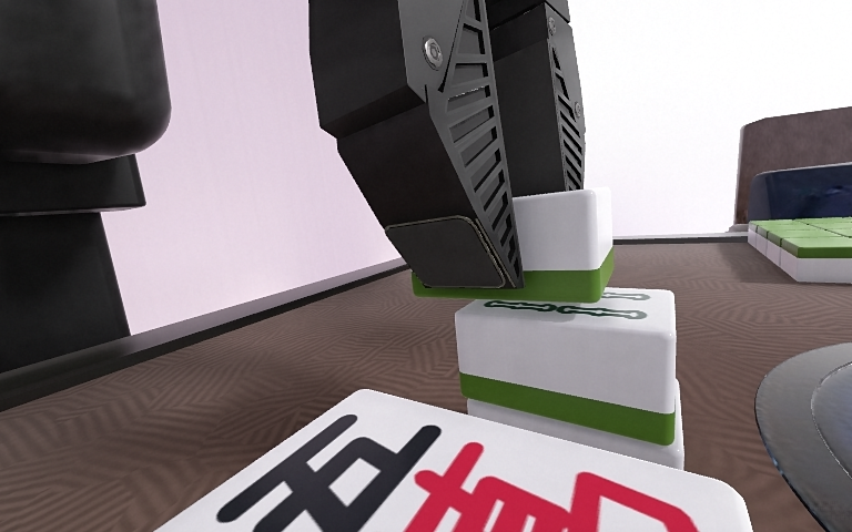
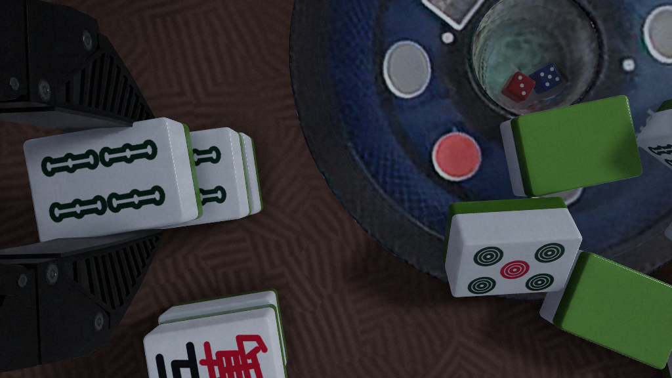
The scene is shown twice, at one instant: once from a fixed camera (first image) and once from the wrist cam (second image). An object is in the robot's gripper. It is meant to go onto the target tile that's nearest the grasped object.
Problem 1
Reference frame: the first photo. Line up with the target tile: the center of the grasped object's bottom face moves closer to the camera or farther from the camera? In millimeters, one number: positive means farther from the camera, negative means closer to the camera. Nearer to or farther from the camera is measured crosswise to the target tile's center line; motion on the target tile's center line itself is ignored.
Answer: -5.8
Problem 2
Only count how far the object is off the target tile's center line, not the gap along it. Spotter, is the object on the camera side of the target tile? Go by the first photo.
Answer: No
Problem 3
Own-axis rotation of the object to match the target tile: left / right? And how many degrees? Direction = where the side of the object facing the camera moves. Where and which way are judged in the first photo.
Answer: 2° left
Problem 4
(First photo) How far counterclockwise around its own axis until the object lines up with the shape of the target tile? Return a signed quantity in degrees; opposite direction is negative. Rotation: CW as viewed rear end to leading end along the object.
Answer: -2
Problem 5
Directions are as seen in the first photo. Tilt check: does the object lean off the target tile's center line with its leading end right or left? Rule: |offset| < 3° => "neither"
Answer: neither
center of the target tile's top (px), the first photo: (563,300)
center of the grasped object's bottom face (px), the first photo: (514,284)
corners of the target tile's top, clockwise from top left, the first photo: (450,312), (501,281), (674,288), (677,334)
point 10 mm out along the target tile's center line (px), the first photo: (562,264)
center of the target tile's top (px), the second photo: (172,180)
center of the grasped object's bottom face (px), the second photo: (132,181)
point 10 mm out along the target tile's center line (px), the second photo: (164,180)
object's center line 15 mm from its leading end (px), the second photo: (115,181)
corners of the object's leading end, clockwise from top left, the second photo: (59,144), (189,123), (205,217), (75,238)
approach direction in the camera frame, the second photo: [-0.01, 0.00, 1.00]
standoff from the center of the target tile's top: 3.4 mm
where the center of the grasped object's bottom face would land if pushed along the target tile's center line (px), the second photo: (135,181)
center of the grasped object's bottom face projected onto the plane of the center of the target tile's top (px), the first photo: (514,295)
